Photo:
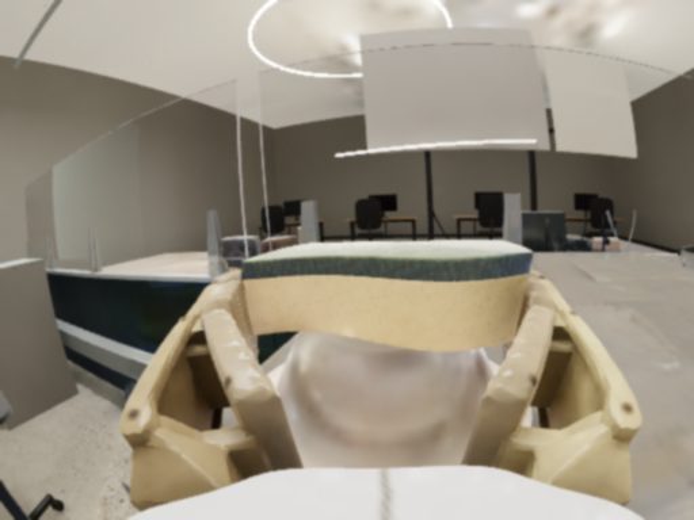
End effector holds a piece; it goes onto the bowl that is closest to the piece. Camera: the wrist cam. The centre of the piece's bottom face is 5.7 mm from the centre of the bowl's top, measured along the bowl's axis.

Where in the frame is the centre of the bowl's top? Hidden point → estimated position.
(385, 321)

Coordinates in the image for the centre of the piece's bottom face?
(384, 316)

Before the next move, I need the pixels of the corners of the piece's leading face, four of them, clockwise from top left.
(236, 334), (319, 293), (493, 296), (512, 357)

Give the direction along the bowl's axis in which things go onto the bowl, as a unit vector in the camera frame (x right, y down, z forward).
[0.05, 0.99, 0.16]

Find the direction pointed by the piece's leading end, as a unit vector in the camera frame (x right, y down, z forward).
[0.06, 0.99, 0.12]

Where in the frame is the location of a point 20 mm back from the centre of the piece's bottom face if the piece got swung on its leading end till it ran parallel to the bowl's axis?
(383, 271)

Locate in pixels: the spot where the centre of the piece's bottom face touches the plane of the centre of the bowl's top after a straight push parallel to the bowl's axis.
(384, 328)

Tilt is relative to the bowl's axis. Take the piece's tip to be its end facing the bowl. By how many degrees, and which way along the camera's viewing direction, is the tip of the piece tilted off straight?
3° toward the camera

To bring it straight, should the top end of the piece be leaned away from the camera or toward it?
Lean it 3 degrees toward the camera.

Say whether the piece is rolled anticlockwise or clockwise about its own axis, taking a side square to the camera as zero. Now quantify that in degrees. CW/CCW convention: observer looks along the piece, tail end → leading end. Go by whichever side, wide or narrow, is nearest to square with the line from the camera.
15° clockwise

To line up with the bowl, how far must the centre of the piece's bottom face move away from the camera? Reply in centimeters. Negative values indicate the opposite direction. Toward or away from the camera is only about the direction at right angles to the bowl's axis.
+0.86

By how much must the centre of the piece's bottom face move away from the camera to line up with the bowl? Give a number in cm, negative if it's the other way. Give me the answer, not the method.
+0.86
